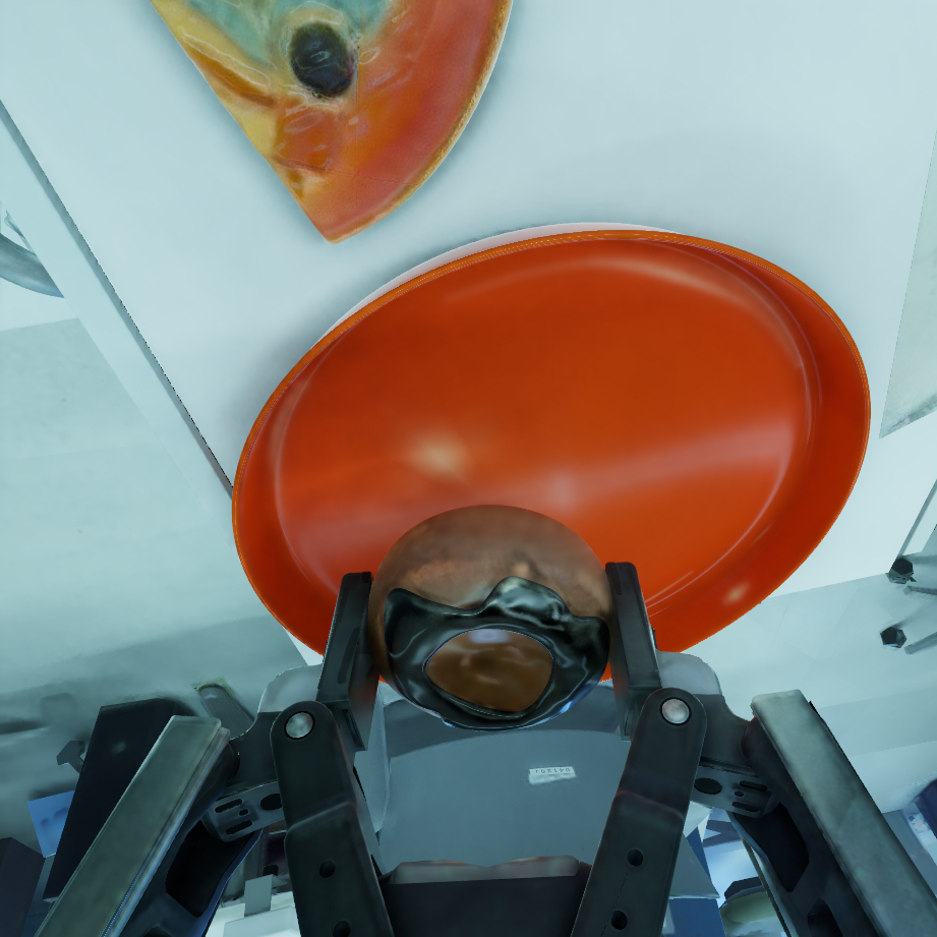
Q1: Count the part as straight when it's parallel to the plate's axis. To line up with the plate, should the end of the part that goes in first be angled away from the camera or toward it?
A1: toward
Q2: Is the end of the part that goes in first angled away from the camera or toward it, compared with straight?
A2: away
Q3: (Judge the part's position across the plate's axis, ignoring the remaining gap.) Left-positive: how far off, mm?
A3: 23.1 mm
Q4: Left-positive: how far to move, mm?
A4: -23.1 mm
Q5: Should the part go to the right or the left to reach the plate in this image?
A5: The right
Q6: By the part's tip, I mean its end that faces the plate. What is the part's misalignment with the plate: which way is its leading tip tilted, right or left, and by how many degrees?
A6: Right, 7 degrees
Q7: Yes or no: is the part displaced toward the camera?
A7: Yes
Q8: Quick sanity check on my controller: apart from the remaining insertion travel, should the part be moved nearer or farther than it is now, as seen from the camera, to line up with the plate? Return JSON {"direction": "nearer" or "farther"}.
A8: {"direction": "farther"}
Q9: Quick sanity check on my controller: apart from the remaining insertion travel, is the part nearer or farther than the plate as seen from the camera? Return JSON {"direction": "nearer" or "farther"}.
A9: {"direction": "nearer"}
